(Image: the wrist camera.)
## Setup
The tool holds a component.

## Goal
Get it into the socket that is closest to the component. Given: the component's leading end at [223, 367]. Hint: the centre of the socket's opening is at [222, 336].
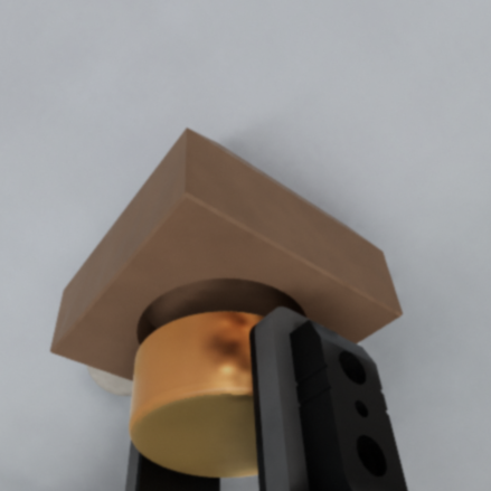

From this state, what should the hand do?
It's lined up and straight, so slide it straight in.
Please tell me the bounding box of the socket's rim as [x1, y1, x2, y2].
[136, 278, 308, 381]
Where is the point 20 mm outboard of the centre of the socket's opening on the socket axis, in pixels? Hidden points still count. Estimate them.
[225, 410]
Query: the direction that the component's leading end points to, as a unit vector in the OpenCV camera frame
[0.02, -0.76, 0.65]
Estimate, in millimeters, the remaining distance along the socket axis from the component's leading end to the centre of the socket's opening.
9 mm
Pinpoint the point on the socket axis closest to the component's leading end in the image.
[223, 367]
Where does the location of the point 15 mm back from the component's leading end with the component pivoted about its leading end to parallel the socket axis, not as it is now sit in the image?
[225, 426]
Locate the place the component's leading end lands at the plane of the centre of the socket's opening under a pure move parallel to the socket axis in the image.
[222, 335]
